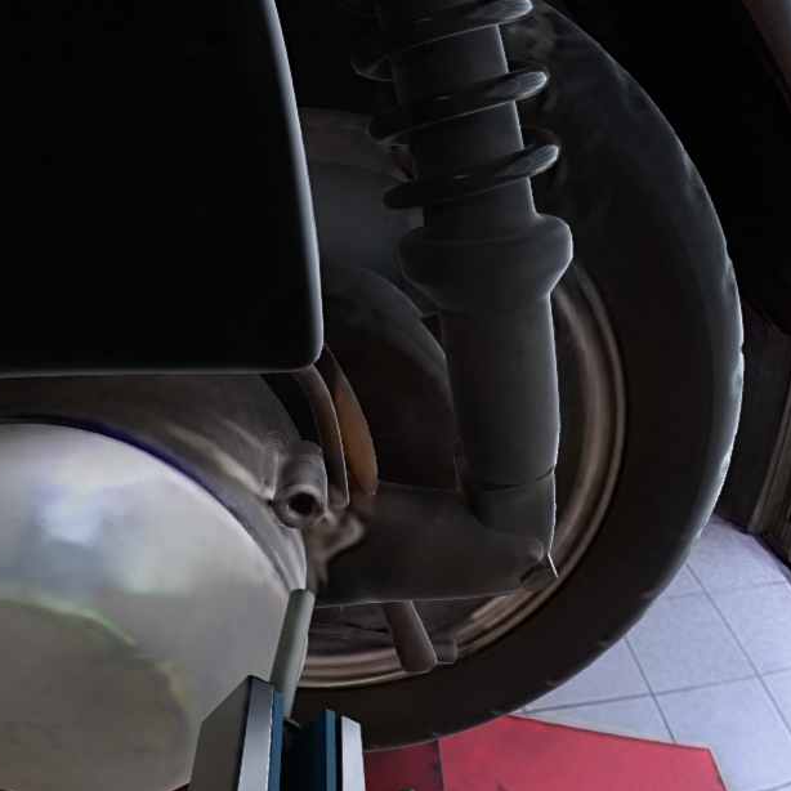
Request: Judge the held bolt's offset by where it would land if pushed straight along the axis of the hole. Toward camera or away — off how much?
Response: 2.5 mm away from the camera.
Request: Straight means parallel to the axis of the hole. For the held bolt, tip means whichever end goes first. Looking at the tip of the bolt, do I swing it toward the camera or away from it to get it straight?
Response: Away
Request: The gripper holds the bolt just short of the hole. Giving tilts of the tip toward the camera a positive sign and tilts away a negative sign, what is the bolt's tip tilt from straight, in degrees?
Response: +14°
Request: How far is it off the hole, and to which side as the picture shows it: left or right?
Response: 2.2 mm to the right
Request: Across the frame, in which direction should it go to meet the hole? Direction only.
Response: left
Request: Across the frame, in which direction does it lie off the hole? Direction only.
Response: right
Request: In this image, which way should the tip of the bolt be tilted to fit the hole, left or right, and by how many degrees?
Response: Left, 7 degrees
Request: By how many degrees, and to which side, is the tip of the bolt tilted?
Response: 7° to the right
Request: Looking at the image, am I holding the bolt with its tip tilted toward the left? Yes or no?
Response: No
